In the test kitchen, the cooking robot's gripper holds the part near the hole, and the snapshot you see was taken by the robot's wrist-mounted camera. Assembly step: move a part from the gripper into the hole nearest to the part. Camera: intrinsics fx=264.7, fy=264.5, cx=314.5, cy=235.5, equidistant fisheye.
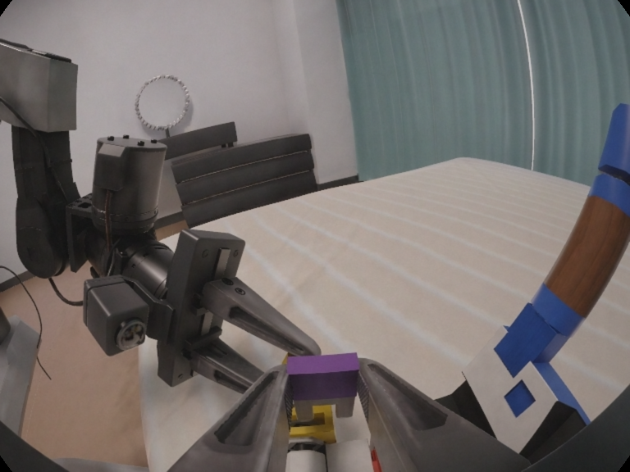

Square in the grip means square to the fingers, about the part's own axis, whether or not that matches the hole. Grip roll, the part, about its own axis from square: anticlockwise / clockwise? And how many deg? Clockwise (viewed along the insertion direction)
0.4° clockwise

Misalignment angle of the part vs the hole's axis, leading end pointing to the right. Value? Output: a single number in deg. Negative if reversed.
-4.5

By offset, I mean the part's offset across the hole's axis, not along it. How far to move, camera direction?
3.8 mm away from the camera.
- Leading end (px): (324, 418)
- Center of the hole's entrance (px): (297, 420)
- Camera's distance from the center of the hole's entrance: 13.1 cm
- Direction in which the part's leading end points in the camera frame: [0.04, 0.91, 0.41]
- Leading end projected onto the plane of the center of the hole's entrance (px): (325, 420)
